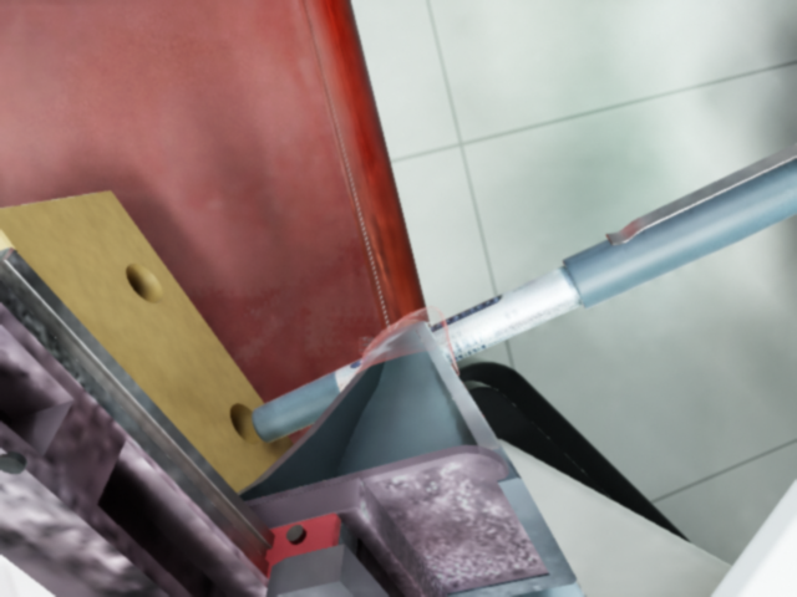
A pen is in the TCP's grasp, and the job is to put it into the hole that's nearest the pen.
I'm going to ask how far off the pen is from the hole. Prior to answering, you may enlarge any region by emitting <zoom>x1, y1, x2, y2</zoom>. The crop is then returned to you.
<zoom>200, 340, 350, 490</zoom>
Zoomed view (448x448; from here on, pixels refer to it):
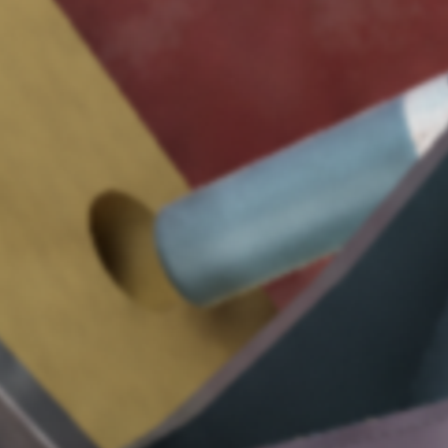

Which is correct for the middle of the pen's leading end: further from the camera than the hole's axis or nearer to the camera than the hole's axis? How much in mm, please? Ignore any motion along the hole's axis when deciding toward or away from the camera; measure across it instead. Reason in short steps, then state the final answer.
Leading end at x=178, y=259, hole at x=138, y=251
Gap along the axis ≈ 4.5 mm
Pushed straight in, it lands at x=135, y=287
Its miss has a component of 22.1 px nearer to the camera
Scale that way ≈ 6.74 px/mm
Offset = 22.1 / 6.74 = 3.3 mm
=> nearer, 3.3 mm

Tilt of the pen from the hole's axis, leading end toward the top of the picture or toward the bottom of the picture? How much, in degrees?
up, 8°

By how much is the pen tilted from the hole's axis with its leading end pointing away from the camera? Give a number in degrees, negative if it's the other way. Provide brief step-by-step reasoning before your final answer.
If it were straight, the pen would be seen about 60° from end-on
It's seen about 67° from end-on
Its back end leans 67 - 60 = 7° further from the camera, so its leading end points nearer to the camera
=> -7
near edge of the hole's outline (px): x=106, y=271
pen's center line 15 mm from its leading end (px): x=348, y=183
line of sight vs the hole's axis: 59°
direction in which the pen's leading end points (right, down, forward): [-0.89, 0.42, 0.17]
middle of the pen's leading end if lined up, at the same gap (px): x=181, y=223
